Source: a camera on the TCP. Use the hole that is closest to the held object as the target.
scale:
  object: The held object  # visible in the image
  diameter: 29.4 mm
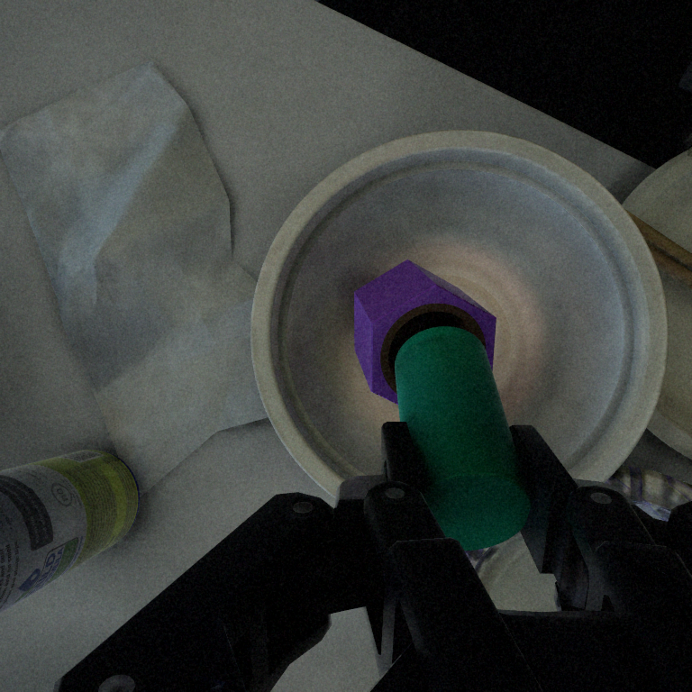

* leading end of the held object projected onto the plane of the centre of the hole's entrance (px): (434,355)
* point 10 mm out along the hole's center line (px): (441,365)
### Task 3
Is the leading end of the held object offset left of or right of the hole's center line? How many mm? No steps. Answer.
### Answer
right, 0.4 mm
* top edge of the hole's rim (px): (435,311)
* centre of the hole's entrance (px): (433,355)
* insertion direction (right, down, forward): [-0.11, -0.31, 0.94]
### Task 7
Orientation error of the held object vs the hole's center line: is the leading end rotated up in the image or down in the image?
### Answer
up
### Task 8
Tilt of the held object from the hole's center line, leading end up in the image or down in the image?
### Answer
up
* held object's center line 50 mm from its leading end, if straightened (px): (493,433)
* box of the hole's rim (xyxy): [388, 311, 477, 397]
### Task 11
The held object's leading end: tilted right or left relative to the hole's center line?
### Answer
right
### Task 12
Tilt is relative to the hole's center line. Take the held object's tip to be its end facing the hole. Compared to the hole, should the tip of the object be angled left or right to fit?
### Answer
Left.
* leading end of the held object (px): (440,363)
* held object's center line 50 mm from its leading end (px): (465,485)
